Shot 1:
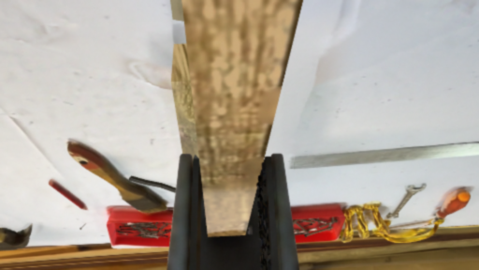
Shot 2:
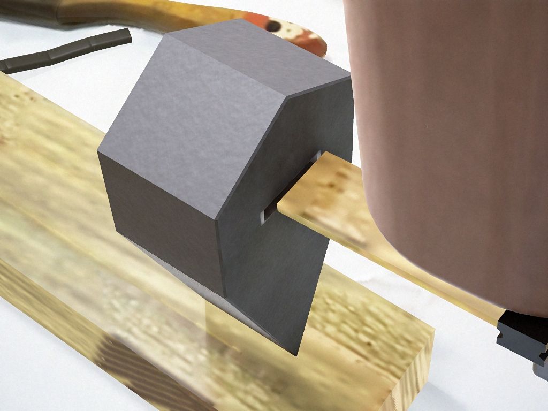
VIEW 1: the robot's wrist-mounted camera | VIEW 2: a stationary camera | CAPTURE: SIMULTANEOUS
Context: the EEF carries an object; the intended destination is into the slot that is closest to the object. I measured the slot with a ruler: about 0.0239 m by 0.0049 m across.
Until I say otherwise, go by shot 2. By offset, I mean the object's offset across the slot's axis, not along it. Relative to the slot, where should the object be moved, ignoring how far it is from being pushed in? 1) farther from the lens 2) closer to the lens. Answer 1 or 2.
1
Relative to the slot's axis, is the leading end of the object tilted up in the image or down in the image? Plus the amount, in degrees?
2° down
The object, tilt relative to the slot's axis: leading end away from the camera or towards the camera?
away
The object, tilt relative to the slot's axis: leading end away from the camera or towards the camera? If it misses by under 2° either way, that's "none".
away
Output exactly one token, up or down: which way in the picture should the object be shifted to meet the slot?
down
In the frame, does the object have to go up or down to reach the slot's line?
It has to go down in the frame.
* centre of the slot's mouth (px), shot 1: (229, 230)
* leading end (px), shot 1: (226, 233)
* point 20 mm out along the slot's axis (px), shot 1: (230, 218)
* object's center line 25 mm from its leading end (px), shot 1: (227, 221)
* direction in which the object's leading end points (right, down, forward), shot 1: [-0.05, 0.49, 0.87]
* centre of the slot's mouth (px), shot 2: (291, 187)
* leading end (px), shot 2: (302, 180)
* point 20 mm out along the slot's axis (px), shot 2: (353, 221)
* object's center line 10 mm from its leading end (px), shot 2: (332, 196)
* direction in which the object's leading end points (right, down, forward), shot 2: [-0.79, -0.42, 0.44]
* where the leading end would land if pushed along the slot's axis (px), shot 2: (295, 176)
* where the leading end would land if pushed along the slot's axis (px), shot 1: (226, 234)
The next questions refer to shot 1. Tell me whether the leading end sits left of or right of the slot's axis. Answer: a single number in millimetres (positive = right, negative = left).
-1.7
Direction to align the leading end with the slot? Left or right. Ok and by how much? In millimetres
1.7 mm right
